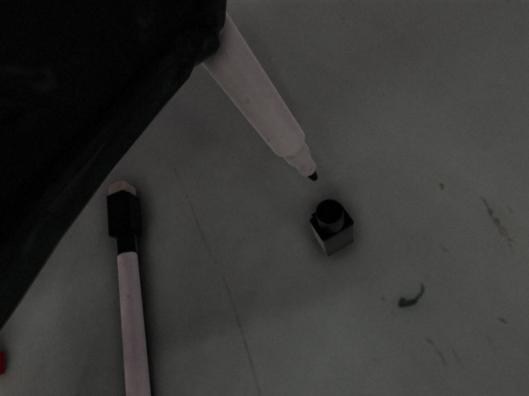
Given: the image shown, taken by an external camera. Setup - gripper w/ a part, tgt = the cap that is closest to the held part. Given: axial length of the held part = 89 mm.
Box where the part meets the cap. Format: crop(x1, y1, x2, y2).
crop(230, 100, 380, 250)
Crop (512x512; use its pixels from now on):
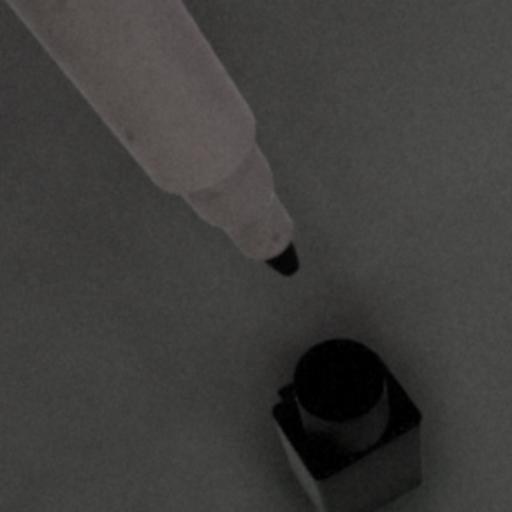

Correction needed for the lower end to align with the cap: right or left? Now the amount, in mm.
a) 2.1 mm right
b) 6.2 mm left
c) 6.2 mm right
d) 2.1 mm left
a

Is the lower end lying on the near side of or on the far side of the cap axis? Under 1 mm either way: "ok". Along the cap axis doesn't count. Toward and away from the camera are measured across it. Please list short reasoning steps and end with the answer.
Lower end at x=290, y=268, cap at x=338, y=379
Gap along the axis ≈ 18.0 mm
Pushed straight in, it lands at x=310, y=349
Its miss has a component of 34.5 px to the far side
Scale that way ≈ 8.94 px/mm
Offset = 34.5 / 8.94 = 3.9 mm
So: far side

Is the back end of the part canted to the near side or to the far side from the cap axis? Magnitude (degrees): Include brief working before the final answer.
Lower end at x=290, y=268
30 mm back along its center line: x=126, y=42
If it were straight, that would be at x=236, y=52
The difference has a component of 51.5 px to the far side
At about 11.68 px/mm, that's 51.5 / 11.68 = 4.4 mm
Its back end leans asin(4.4 / 30) = 8° that way, so its lower end points to the near side
So: far side, 8 degrees
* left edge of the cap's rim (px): x=301, y=386
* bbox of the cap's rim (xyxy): [301, 346, 375, 413]
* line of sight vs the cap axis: 22 degrees
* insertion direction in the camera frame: [0.26, 0.41, 0.87]
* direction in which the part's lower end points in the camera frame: [0.49, 0.47, 0.73]
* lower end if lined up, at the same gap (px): x=322, y=301
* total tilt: 16 degrees
